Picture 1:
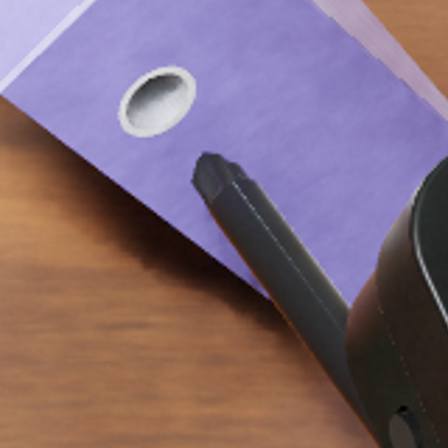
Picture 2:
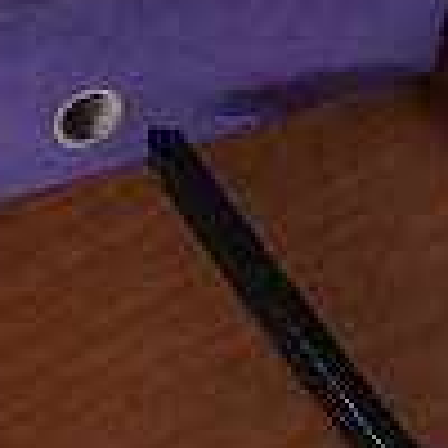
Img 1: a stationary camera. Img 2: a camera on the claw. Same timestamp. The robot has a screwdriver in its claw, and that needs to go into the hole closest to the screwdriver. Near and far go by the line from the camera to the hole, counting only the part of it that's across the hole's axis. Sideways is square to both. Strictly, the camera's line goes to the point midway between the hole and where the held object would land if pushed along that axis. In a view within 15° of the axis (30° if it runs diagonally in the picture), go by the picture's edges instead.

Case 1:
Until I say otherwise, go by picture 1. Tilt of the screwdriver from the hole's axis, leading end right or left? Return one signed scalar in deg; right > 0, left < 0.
1
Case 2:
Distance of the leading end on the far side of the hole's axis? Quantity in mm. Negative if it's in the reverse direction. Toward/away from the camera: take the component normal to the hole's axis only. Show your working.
Picture 1: leading end at (203, 157), hole at (157, 101)
Picture 2: leading end at (151, 132), hole at (88, 117)
Let g be the gap along the axis, d the offset away from picture 1's camera, and s the offset to the right in picture 1
s ≈ 0.2 mm
In picture 1 it looks 6.1 mm out along the axis: 0.74 g + 0.67 d = 6.1
In picture 2 it looks 4.4 mm across the axis (right is positive): 0.83 d + 0.56 s = 4.4
Solving: g = 3.6 mm, d = 5.2 mm
So: 5.2
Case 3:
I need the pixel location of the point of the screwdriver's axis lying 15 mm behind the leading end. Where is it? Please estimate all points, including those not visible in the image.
(286, 270)
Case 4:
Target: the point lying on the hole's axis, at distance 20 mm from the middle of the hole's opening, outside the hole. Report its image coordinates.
(269, 246)
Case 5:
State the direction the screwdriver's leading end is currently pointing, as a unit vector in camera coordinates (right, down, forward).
[-0.46, -0.65, 0.61]
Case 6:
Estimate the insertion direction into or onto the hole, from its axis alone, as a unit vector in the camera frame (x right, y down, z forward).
[-0.46, -0.62, 0.63]
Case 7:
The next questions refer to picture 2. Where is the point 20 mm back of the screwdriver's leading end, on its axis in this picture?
(256, 276)
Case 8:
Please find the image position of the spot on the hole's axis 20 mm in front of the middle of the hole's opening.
(182, 259)
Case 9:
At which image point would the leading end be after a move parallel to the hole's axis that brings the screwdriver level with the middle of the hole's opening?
(135, 108)
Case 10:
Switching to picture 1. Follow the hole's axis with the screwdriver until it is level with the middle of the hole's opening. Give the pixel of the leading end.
(183, 132)
